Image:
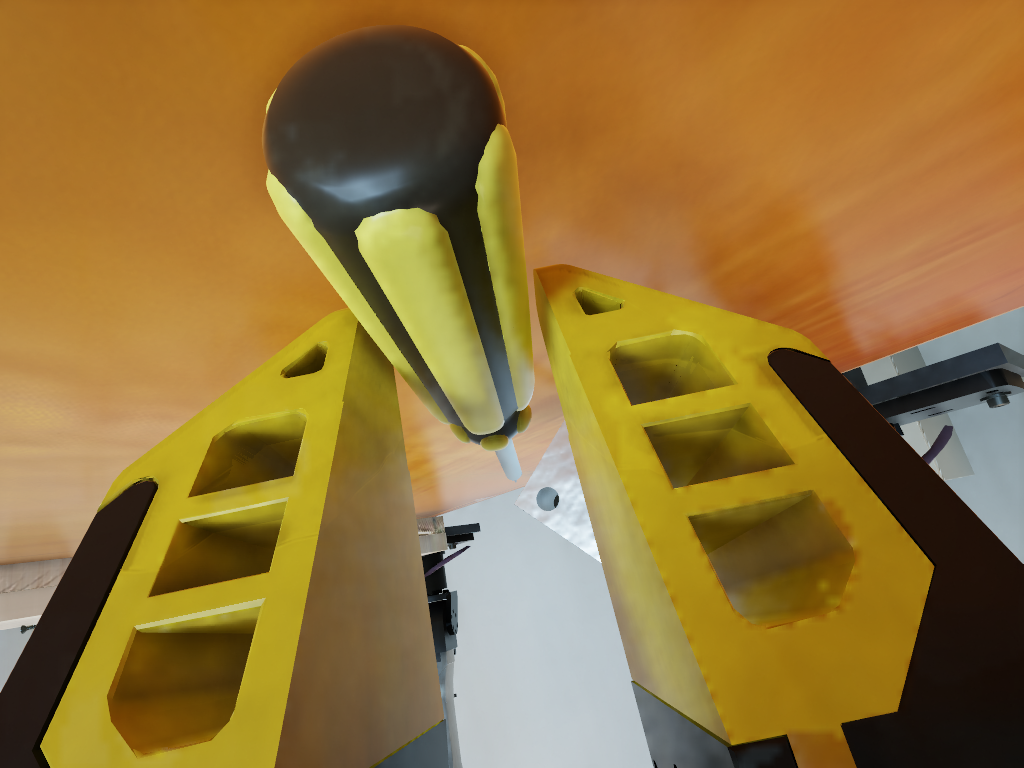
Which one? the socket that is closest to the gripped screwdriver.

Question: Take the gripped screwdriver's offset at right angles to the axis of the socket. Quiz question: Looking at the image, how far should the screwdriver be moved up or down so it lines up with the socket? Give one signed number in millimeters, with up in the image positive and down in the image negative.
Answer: -5.4 mm
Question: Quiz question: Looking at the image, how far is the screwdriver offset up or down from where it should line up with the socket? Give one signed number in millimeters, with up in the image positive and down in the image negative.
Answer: +5.4 mm
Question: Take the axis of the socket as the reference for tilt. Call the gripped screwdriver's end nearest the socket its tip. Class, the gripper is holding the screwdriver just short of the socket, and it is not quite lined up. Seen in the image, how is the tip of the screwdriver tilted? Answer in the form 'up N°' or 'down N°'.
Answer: down 5°
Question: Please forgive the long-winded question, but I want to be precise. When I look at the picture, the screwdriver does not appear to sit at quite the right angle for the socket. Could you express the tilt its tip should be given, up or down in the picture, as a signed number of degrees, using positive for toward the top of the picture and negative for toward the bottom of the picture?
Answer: +5°
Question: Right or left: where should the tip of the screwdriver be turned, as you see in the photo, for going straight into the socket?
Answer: right
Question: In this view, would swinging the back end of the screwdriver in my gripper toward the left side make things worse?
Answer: No
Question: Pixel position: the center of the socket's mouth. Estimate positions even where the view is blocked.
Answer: [547, 498]
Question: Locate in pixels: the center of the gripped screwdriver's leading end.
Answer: [516, 479]
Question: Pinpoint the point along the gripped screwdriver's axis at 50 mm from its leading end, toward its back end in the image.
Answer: [503, 446]
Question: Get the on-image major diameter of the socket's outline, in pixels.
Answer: 24 px
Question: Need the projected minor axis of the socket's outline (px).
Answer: 23 px
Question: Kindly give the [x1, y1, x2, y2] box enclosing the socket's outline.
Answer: [536, 486, 559, 511]
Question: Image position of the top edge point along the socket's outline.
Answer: [547, 486]
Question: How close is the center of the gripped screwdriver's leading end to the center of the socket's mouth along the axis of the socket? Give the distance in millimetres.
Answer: Unclear when looking along the axis: roughly 19 to 43 mm. A look from the side would settle it.
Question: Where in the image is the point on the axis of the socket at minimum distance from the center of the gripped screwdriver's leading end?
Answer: [528, 494]
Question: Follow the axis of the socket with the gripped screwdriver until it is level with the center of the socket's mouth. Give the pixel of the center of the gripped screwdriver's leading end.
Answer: [536, 485]
